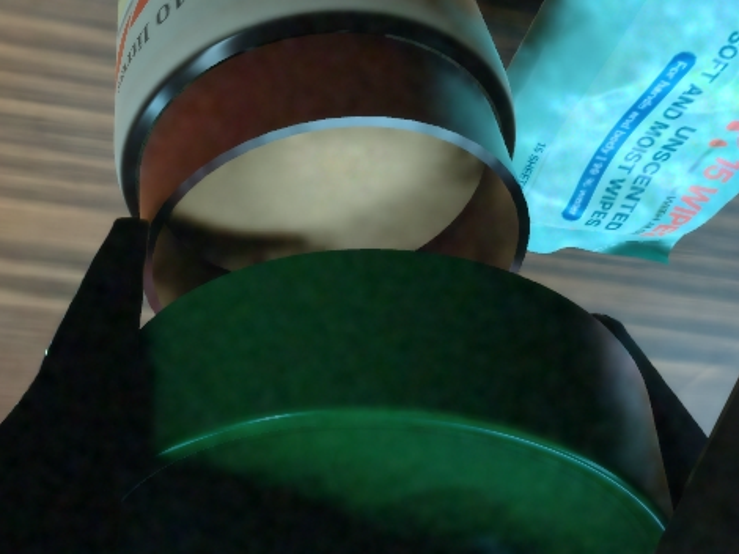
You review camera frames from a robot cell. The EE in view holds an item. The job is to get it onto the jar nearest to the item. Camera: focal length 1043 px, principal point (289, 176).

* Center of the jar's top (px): (337, 263)
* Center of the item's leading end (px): (372, 439)
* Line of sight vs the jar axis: 50°
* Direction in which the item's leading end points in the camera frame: [0.06, -0.65, 0.76]
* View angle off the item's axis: 54°
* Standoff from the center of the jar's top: 33 mm
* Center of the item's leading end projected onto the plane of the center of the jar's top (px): (336, 243)
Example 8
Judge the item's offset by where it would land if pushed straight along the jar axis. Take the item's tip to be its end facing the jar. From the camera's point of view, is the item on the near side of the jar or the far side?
The near side.
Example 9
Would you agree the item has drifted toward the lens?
Yes
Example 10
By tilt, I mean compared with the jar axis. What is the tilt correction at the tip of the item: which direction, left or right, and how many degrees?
Left, 9°
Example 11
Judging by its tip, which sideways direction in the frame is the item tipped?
Right
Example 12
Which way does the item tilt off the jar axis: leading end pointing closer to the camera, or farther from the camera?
Farther
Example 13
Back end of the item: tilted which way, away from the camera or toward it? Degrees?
Toward the camera, 6°
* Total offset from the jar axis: 5 mm
